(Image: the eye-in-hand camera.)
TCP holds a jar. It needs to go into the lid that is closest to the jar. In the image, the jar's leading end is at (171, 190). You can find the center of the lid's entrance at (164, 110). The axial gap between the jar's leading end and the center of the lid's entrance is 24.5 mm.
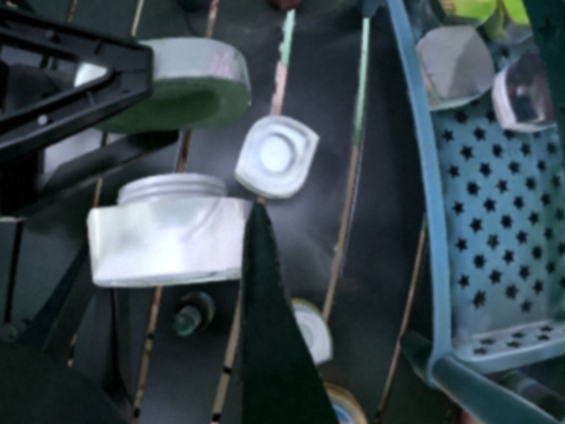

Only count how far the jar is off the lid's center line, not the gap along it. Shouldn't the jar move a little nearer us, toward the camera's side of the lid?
Yes
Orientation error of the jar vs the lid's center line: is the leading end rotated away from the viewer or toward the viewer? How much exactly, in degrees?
6.8° away
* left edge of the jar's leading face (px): (118, 195)
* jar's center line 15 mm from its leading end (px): (175, 234)
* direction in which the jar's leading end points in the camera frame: [-0.08, -0.98, 0.18]
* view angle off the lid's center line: 69.8°
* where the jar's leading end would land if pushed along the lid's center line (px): (165, 121)
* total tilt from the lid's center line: 6.8°
